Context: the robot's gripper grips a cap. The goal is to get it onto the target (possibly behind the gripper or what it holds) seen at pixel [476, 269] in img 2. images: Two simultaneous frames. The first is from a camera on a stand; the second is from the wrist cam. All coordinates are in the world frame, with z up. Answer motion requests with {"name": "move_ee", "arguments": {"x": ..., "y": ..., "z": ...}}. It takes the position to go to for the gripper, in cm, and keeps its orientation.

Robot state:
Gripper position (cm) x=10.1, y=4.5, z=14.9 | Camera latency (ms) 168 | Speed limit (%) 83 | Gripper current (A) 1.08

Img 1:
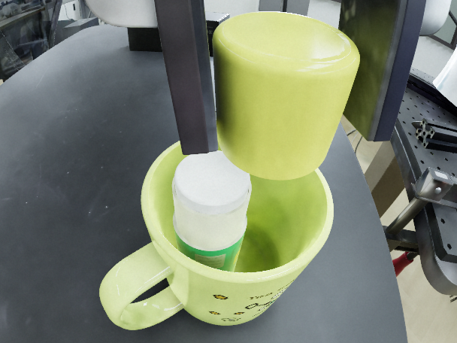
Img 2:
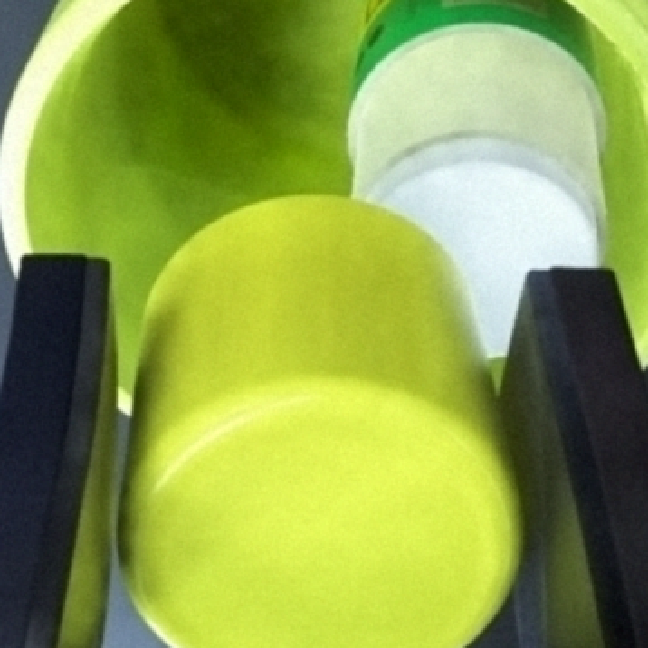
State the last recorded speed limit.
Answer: 83%

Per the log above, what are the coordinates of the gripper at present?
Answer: x=10.1, y=4.5, z=14.9
